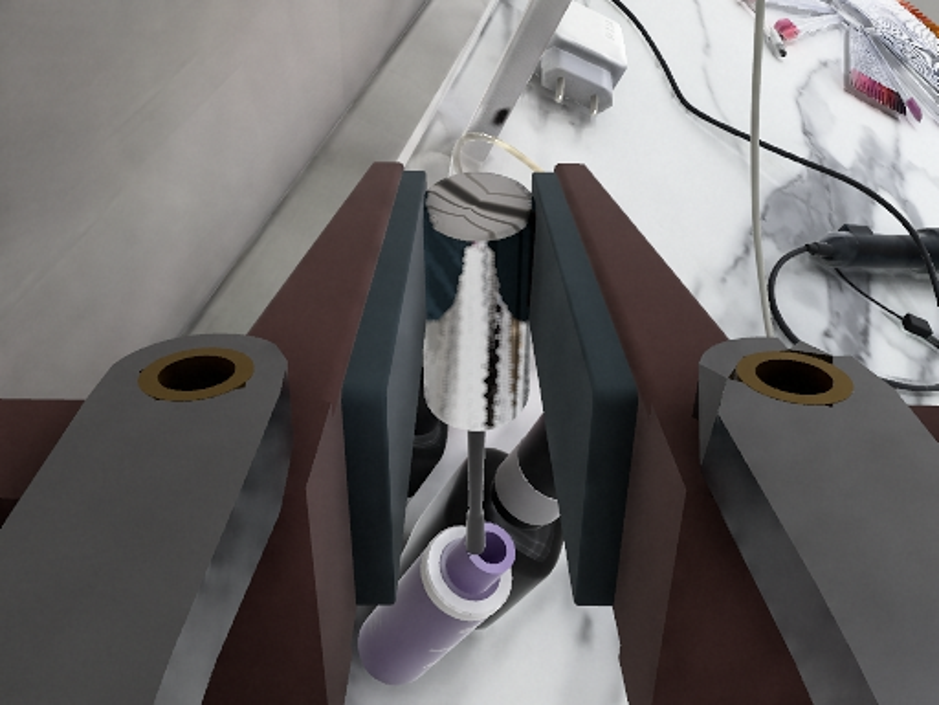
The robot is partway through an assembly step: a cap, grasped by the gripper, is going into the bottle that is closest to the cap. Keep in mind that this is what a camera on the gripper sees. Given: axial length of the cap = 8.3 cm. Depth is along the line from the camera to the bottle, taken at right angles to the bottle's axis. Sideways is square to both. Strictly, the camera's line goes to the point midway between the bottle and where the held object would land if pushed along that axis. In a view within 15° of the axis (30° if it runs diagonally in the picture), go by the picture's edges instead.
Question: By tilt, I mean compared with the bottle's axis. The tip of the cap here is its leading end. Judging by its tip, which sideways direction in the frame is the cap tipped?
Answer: Right

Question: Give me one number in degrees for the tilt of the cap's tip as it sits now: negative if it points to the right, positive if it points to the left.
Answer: -19.8°

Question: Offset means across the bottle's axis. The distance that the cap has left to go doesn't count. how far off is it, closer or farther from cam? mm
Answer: closer, 4 mm

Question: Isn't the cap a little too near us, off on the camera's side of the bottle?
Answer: Yes

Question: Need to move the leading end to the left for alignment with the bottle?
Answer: No

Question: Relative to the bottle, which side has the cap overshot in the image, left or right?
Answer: Left

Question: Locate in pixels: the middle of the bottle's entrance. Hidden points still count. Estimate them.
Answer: (490, 547)

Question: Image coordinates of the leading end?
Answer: (475, 546)

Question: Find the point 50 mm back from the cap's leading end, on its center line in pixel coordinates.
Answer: (476, 380)

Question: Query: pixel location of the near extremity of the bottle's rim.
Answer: (480, 558)

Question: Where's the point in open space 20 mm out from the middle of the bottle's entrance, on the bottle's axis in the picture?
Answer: (534, 503)

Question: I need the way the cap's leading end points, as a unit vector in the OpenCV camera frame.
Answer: [0.00, 0.68, 0.73]

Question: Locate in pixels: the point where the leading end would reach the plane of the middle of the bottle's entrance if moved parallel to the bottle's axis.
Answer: (470, 551)
